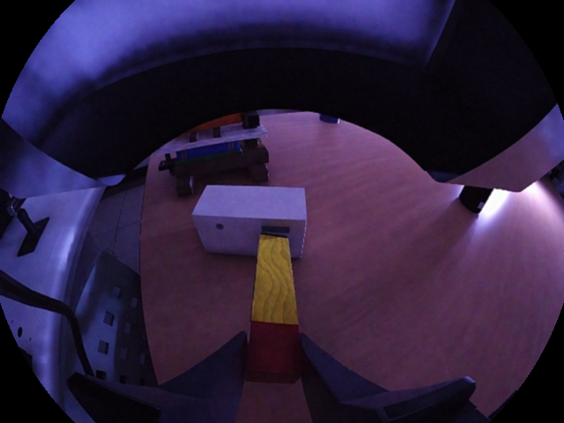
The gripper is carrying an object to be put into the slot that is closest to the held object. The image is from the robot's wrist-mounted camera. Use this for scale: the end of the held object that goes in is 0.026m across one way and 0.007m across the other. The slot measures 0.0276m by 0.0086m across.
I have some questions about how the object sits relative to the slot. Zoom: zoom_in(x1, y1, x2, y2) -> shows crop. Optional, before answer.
zoom_in(200, 190, 330, 320)
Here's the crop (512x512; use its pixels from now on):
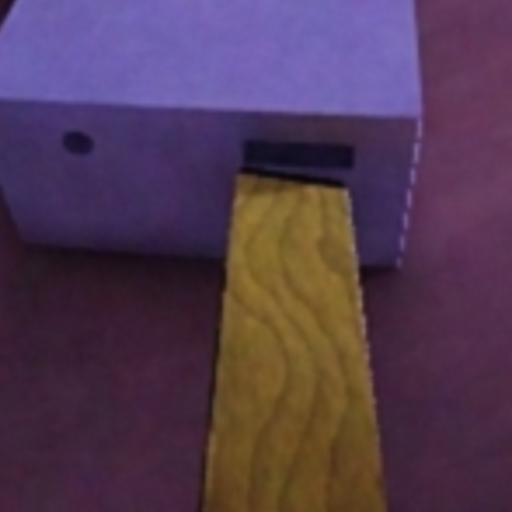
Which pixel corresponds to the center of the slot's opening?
(297,154)
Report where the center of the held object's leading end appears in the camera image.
(291,175)
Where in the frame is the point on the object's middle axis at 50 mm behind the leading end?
(289,319)
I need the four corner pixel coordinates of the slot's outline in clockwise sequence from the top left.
(240,140), (355,145), (353,169), (242,164)
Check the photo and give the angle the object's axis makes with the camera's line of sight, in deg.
32.8°
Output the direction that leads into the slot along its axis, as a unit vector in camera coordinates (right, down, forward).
[0.04, -0.67, 0.74]
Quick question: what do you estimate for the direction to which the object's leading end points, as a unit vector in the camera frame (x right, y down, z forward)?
[-0.03, -0.44, 0.90]
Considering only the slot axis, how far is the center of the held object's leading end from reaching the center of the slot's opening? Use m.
0.007 m
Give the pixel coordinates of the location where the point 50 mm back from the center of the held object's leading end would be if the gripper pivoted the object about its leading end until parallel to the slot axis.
(275,361)
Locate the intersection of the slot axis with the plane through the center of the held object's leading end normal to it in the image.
(295,175)
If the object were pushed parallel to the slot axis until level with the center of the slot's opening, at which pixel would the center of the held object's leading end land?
(293,154)
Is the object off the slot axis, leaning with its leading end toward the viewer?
no
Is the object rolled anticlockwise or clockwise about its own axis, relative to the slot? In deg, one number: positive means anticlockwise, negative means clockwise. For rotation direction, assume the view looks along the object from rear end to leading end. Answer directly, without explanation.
-9.9
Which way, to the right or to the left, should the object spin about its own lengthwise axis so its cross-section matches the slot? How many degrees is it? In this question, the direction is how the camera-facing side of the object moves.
left, 9.9°
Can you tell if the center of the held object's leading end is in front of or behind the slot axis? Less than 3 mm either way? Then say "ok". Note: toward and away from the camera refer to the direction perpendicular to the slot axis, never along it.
ok
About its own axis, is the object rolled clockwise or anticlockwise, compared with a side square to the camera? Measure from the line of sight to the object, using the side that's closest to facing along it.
clockwise
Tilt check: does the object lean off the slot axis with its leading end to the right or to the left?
left
